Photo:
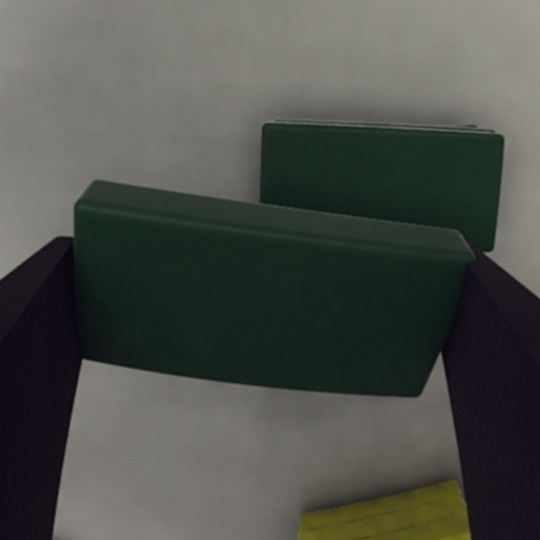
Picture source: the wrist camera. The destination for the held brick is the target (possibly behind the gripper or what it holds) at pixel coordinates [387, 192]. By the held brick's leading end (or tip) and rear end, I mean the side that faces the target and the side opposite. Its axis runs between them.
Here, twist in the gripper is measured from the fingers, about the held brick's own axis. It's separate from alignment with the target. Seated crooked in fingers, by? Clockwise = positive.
+7°
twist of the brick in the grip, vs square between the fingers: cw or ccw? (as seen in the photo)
cw
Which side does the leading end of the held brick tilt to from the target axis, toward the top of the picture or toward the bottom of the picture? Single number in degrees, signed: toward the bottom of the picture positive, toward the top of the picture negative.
-14
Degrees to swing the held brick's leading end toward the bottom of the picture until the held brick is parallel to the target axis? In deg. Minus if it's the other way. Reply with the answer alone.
14
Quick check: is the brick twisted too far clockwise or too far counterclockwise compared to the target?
clockwise
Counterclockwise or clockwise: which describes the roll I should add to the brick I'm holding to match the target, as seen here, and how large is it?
Counterclockwise, 7°.
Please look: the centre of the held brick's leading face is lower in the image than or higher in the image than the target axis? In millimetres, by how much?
6.3 mm lower
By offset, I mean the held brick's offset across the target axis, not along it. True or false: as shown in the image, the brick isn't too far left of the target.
False
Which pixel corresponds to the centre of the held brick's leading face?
[266, 284]
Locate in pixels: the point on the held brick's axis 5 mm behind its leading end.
[266, 309]
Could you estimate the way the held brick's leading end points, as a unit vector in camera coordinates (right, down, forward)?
[-0.03, -0.37, 0.93]
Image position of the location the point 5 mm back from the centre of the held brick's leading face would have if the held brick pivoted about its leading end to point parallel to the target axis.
[266, 299]
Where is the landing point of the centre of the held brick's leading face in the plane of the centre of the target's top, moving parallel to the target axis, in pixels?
[266, 230]
